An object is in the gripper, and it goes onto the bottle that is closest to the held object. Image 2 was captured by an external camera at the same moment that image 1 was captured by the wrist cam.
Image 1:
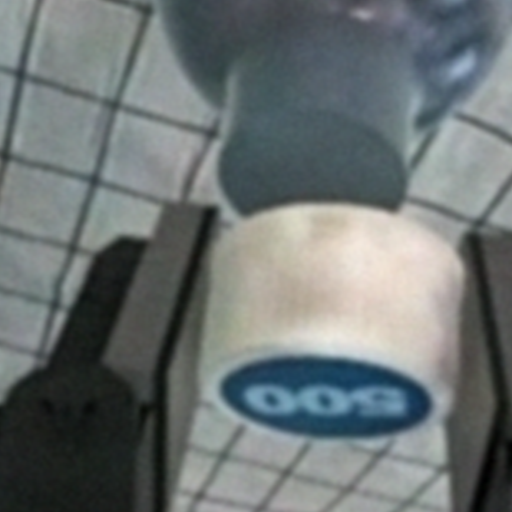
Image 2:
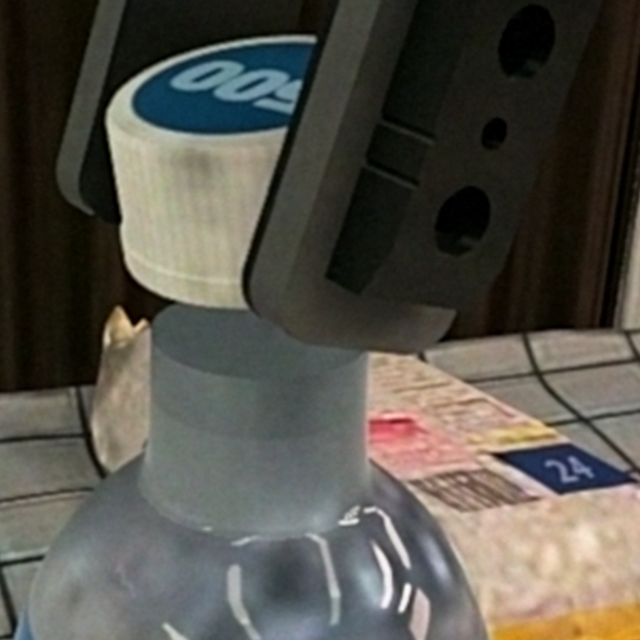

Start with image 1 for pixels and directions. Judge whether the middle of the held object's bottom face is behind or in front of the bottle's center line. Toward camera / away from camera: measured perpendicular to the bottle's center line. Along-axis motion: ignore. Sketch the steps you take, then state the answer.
Image 1: leading end at (336, 273), bottle at (312, 180)
Image 2: leading end at (269, 236), bottle at (260, 331)
Let g be the gap along the axis, d the offset away from image 1's camera, and s the offset to the right in image 1
s ≈ 4.3 mm
In image 1 it looks 11.0 mm out along the axis: 0.72 g + 0.69 d - 0.01 s = 11.0
In image 2 it looks 10.1 mm out along the axis: 0.91 g - 0.24 d - 0.33 s = 10.1
Solving: g = 13.2 mm, d = 2.2 mm
Answer: Behind

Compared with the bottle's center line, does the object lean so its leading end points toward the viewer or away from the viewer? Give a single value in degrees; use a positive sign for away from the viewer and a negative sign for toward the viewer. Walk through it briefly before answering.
If it were straight, the object would be seen about 51° from end-on
It's seen about 61° from end-on
Its back end leans 61 - 51 = 10° away from the viewer, so its leading end points toward the viewer
Answer: -10
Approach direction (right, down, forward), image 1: [0.10, -0.73, 0.67]
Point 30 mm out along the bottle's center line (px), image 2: (267, 70)
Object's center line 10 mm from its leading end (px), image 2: (260, 150)
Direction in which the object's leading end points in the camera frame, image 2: [0.15, 0.85, 0.51]
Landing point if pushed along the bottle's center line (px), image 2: (266, 348)
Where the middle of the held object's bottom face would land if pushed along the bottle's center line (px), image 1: (343, 195)
